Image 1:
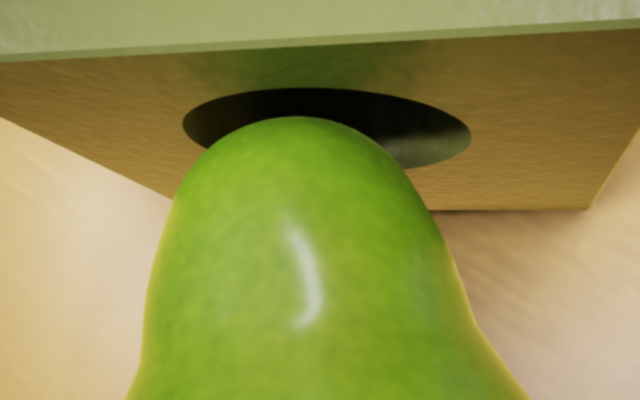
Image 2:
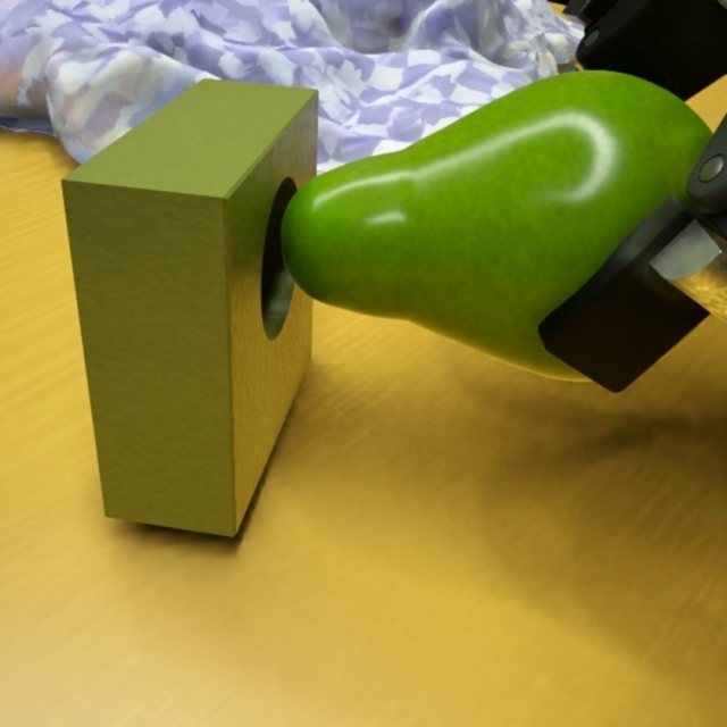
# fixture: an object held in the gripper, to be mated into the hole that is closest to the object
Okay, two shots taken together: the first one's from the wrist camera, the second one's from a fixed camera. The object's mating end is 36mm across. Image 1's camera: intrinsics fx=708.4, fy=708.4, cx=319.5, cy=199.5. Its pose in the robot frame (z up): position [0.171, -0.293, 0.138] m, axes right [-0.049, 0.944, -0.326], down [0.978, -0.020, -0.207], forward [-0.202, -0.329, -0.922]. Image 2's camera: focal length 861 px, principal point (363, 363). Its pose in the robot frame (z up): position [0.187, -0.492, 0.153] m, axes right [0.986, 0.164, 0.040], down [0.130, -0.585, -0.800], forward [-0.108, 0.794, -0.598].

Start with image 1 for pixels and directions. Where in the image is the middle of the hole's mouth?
(325, 139)
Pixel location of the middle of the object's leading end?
(280, 132)
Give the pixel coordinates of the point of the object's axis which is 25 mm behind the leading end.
(306, 332)
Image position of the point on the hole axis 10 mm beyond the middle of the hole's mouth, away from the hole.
(321, 212)
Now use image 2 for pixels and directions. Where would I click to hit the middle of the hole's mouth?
(281, 259)
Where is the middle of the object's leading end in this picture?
(281, 241)
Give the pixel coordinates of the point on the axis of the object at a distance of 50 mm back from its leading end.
(504, 234)
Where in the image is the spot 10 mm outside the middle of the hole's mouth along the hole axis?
(324, 264)
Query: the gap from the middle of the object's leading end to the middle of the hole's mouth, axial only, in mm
1 mm
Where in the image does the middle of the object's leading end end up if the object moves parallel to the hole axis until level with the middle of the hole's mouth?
(277, 241)
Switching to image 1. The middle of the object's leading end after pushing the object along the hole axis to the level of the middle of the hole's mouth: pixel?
(281, 125)
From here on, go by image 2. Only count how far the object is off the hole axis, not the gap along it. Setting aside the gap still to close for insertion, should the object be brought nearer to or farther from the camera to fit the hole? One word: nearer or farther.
farther
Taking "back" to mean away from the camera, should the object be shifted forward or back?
back
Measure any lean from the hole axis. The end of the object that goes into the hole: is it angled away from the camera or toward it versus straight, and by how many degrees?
Toward the camera, 9°
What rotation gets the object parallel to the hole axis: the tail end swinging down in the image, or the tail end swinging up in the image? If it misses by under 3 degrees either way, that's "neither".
Down
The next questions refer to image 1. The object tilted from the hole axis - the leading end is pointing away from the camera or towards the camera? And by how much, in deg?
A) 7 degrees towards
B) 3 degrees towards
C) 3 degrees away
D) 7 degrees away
D
